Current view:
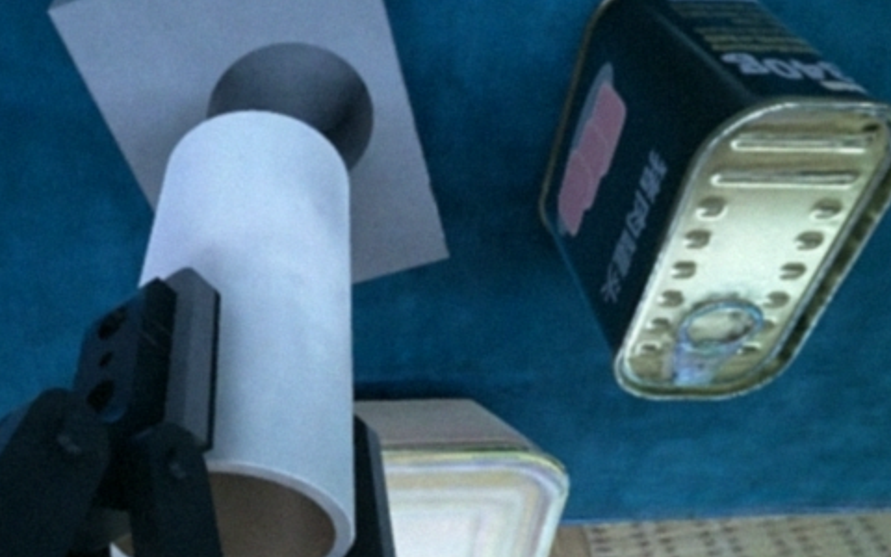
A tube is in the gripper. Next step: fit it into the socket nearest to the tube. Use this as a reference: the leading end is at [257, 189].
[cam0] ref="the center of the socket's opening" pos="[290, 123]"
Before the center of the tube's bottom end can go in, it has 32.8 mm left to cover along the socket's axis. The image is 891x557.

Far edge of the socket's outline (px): [290, 195]
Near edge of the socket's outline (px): [290, 41]
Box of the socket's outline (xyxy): [206, 42, 373, 194]
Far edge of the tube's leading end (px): [259, 257]
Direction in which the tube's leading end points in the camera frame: [0.03, -0.73, 0.68]
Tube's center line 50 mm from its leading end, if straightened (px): [254, 316]
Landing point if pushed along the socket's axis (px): [258, 129]
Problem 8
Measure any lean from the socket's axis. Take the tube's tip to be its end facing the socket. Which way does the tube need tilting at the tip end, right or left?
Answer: Left
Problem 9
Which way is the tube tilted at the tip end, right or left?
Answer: Right
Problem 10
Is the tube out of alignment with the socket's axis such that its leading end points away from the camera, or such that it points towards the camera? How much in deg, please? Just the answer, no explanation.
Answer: Towards, 7°
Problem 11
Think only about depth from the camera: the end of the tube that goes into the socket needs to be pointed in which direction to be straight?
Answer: Away from the camera
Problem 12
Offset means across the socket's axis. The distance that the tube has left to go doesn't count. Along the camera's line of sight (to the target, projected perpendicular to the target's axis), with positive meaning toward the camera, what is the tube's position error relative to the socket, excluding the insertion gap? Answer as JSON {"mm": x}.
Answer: {"mm": -1.7}
